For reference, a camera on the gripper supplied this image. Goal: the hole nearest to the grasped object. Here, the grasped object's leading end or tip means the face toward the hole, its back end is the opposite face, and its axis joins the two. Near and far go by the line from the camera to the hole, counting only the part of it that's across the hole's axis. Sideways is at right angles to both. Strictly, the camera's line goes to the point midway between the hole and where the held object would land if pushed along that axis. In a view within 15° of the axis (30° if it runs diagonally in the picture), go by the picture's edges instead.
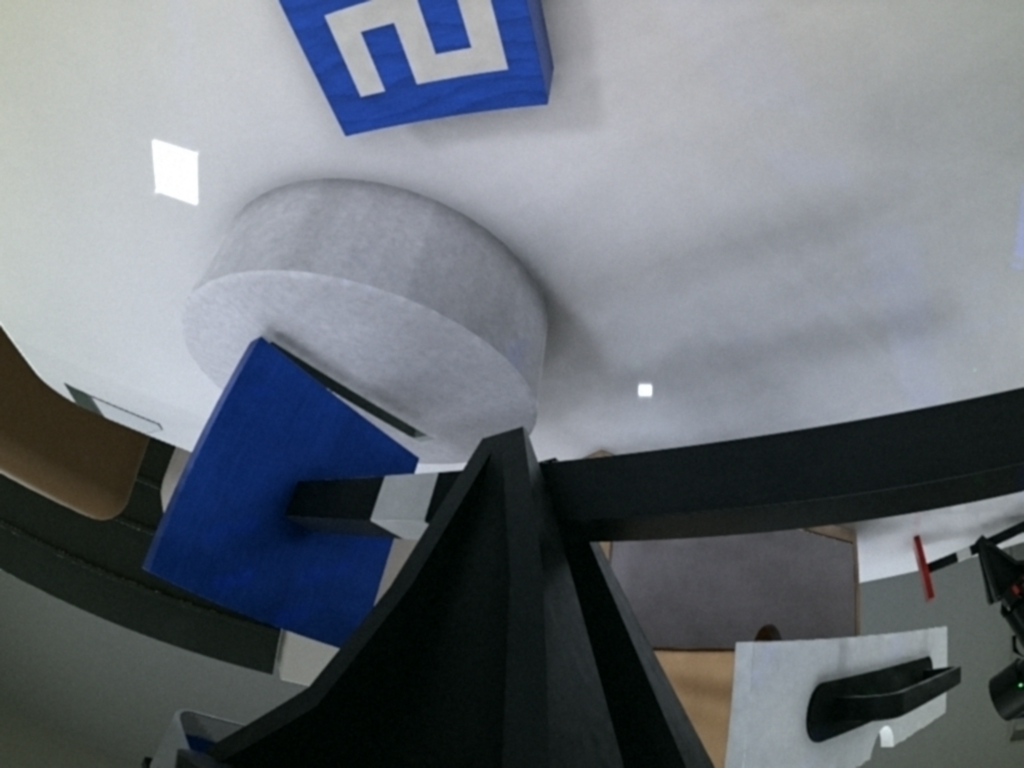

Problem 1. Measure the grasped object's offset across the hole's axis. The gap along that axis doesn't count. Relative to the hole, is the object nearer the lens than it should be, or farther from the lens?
Nearer

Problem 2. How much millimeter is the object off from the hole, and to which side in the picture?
2.1 mm to the left

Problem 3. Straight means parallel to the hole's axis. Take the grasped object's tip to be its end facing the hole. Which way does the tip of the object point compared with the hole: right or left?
Right

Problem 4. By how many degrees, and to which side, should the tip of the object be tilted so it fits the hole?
6° to the left

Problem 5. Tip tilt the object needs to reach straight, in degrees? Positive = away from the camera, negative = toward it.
-3°
